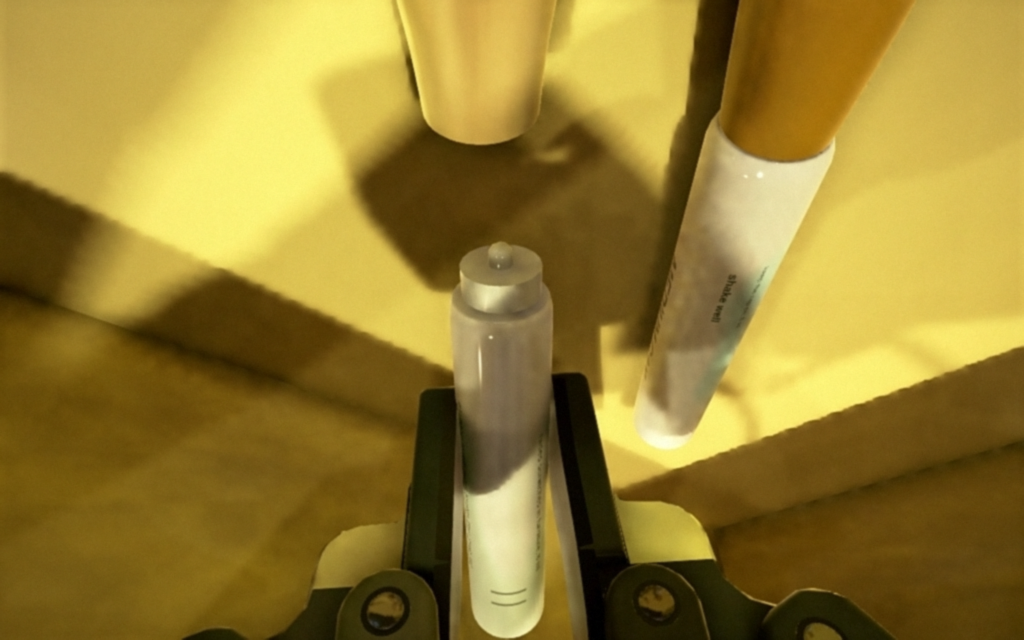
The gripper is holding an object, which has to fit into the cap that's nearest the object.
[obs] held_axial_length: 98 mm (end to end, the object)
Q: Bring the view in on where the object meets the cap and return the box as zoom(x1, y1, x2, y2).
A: zoom(260, 0, 830, 570)
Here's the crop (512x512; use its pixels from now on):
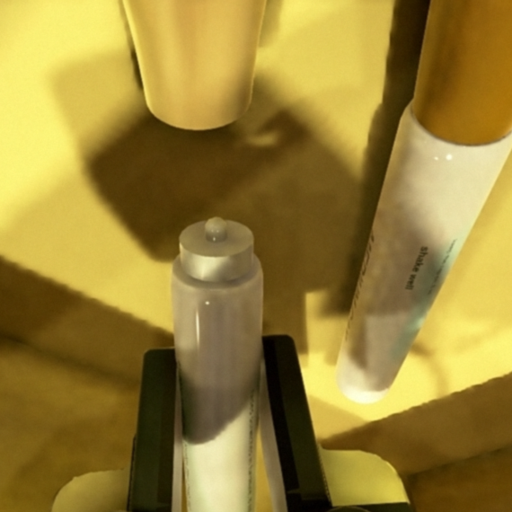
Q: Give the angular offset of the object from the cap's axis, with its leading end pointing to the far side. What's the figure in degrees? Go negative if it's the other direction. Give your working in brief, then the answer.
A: Leading end at (215, 218)
50 mm back along its center line: (220, 422)
If it were straight, that would be at (217, 361)
The difference has a component of 66.0 px to the near side
At about 4.06 px/mm, that's 66.0 / 4.06 = 16.3 mm
Its back end leans asin(16.3 / 50) = 19° that way, so its leading end points to the far side
=> 19
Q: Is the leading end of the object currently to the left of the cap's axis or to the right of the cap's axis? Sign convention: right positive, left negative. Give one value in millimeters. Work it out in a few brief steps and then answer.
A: Leading end at (215, 218), cap at (198, 97)
Gap along the axis ≈ 18.8 mm
Pushed straight in, it lands at (214, 121)
Its miss has a component of 15.1 px right
Scale that way ≈ 7.34 px/mm
Offset = 15.1 / 7.34 = 2.1 mm
=> 2.1
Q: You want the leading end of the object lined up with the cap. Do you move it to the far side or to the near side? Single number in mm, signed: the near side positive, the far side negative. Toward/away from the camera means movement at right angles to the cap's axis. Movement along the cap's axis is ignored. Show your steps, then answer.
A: Leading end at (215, 218), cap at (198, 97)
Gap along the axis ≈ 18.8 mm
Pushed straight in, it lands at (214, 121)
Its miss has a component of 24.8 px to the near side
Scale that way ≈ 4.56 px/mm
Offset = 24.8 / 4.56 = 5.4 mm
=> -5.4
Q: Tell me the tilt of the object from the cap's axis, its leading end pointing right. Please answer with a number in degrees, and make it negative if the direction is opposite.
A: 0
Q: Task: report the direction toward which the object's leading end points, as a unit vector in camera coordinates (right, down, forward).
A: [-0.01, -0.81, -0.58]
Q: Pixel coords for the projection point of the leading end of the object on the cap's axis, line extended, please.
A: (202, 194)
